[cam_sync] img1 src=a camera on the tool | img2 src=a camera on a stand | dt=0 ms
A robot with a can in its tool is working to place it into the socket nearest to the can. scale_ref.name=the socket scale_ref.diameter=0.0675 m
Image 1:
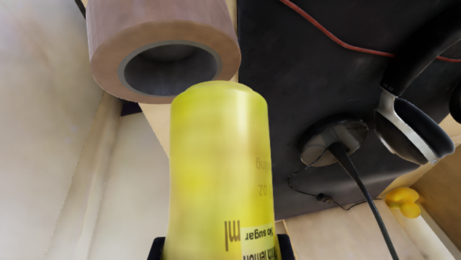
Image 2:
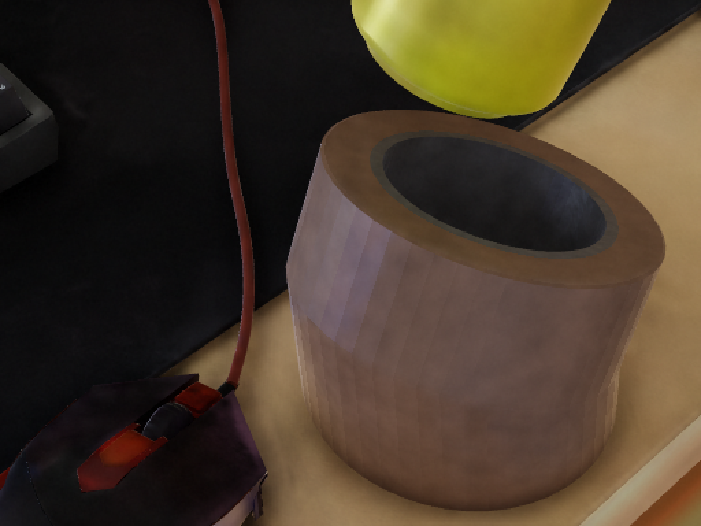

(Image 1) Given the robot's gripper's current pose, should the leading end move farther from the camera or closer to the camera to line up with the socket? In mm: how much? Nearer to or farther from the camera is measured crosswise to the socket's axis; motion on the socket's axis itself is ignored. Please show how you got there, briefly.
Image 1: leading end at [219, 97], socket at [173, 74]
Image 2: leading end at [443, 63], socket at [494, 191]
Let g be the gap along the axis, d the offset away from image 1's camera, and s the offset to the right in image 1
s ≈ 28.6 mm
In image 1 it looks 19.4 mm out along the axis: 0.86 g + 0.52 d - 0.05 s = 19.4
In image 2 it looks -26.1 mm across the axis (right is positive): 0.57 d - 0.82 s = -26.1
Solving: g = 27.0 mm, d = -4.6 mm
Final answer: 4.6 mm farther
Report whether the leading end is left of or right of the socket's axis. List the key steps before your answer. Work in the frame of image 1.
Leading end at [219, 97], socket at [173, 74]
Gap along the axis ≈ 27.1 mm
Pushed straight in, it lands at [211, 64]
Its miss has a component of 38.9 px right
Scale that way ≈ 1.36 px/mm
Offset = 38.9 / 1.36 = 28.6 mm
Final answer: Right
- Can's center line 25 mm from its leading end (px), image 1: [219, 131]
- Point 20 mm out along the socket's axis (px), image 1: [178, 99]
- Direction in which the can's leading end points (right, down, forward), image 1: [-0.02, -0.96, 0.27]
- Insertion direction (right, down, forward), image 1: [-0.24, -0.94, 0.24]
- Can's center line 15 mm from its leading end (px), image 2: [465, 22]
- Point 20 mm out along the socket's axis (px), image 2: [516, 129]
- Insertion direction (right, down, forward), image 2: [-0.27, 0.85, 0.45]
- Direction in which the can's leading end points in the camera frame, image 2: [-0.40, 0.72, 0.57]
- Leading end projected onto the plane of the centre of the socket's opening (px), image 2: [416, 146]
